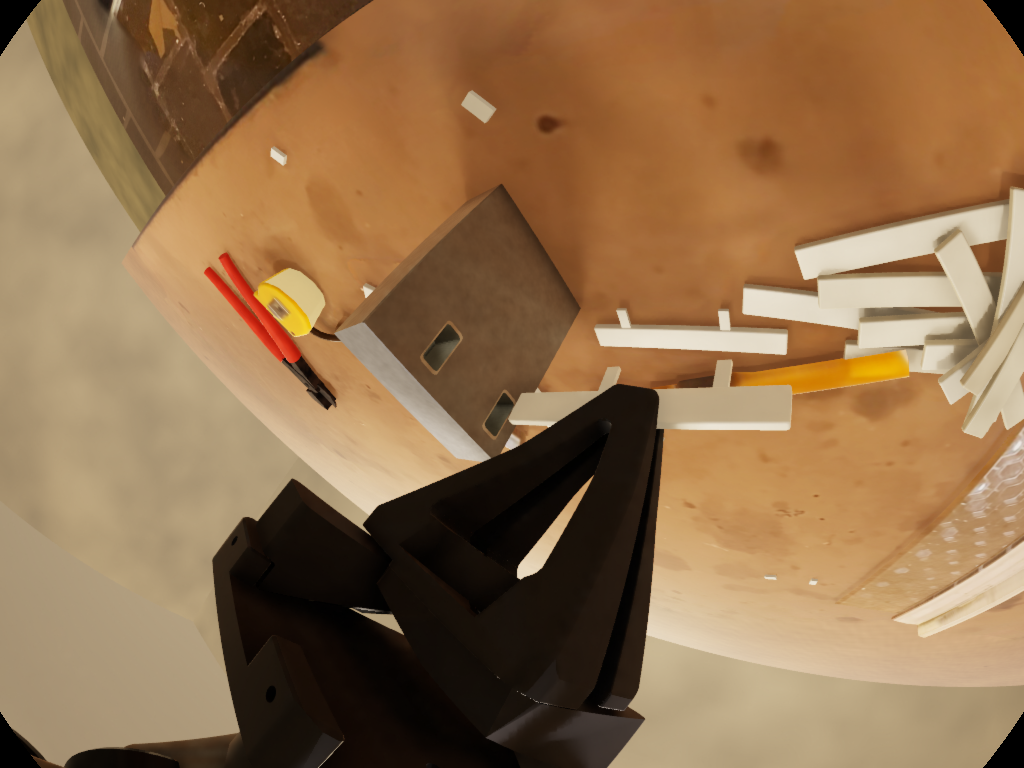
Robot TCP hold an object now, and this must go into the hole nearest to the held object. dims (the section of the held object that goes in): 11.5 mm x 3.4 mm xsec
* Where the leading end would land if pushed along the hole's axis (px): (499,408)
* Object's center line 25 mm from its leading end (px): (579,408)

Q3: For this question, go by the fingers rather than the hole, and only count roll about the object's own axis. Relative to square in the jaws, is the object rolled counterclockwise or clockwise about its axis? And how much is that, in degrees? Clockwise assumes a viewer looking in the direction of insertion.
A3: 2.1 degrees counterclockwise
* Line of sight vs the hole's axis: 44.6 degrees
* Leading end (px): (516,408)

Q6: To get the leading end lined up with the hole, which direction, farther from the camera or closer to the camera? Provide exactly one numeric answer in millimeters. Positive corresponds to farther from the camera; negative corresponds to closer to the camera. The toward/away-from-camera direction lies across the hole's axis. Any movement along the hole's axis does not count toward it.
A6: +0.3

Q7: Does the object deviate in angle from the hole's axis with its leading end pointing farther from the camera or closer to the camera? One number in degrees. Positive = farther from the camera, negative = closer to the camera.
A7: -1.3
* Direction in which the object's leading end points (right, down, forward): [-0.74, 0.03, 0.67]
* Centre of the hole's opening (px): (499,414)

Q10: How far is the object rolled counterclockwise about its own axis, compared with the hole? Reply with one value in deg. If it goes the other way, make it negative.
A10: +1.9
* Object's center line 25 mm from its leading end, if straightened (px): (577,408)
